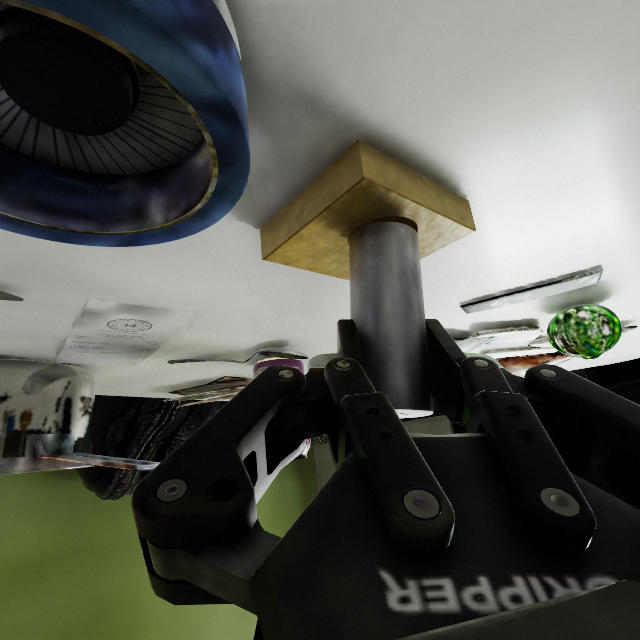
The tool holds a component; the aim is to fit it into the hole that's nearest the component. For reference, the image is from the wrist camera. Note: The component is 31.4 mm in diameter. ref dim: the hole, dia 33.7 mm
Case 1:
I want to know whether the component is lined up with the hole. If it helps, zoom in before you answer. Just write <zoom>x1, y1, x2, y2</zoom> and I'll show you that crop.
<zoom>150, 120, 500, 470</zoom>
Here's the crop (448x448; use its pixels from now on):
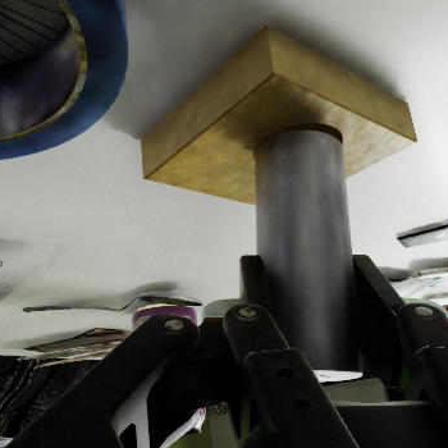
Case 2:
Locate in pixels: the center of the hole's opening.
(297, 148)
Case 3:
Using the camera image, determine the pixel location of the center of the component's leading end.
(298, 155)
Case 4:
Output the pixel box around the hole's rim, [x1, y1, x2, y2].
[252, 123, 342, 170]
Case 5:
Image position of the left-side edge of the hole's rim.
(253, 157)
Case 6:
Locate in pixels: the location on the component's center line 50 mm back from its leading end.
(305, 288)
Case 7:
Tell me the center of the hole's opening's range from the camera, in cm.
19.3 cm
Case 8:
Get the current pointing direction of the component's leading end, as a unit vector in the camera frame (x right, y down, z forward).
[0.01, -0.94, 0.34]
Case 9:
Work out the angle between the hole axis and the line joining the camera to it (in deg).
62°
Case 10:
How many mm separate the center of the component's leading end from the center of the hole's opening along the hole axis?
5.7 mm
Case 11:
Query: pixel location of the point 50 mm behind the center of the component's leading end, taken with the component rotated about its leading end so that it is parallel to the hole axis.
(321, 289)
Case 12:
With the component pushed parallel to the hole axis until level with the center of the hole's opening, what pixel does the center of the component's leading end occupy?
(296, 141)
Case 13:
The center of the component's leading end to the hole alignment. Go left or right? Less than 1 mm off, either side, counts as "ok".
ok
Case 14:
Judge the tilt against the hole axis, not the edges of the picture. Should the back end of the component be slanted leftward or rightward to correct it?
It should be slanted rightward.
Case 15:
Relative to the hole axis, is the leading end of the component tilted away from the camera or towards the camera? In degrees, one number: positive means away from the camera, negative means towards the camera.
4
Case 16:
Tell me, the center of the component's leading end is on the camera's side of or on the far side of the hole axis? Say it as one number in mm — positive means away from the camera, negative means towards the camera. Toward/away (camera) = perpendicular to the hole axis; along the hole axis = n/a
-5.3
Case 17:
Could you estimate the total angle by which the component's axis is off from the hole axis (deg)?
7°
